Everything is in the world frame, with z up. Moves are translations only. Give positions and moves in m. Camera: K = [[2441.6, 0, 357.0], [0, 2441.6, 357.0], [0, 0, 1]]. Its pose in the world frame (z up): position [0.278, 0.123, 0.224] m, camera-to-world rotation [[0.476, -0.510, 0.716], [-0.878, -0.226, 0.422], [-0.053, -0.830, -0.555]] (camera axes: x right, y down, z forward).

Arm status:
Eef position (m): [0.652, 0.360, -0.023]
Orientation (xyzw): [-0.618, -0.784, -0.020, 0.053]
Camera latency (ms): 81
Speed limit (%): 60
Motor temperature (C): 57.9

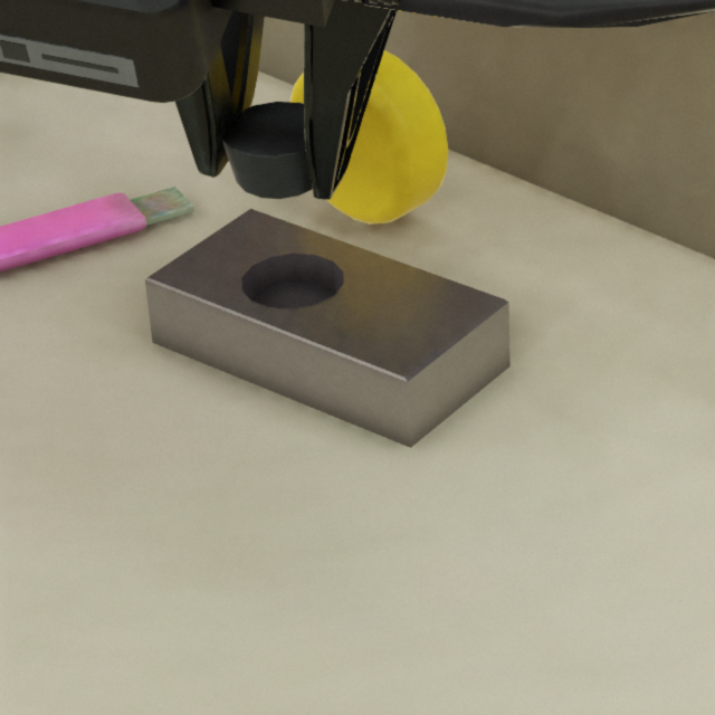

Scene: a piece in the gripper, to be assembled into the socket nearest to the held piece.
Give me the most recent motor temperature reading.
57.9 C
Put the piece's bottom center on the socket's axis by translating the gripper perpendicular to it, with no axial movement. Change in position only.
[-0.004, -0.003, 0.000]
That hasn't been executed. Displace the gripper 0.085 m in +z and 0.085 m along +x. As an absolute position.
[0.737, 0.360, 0.062]
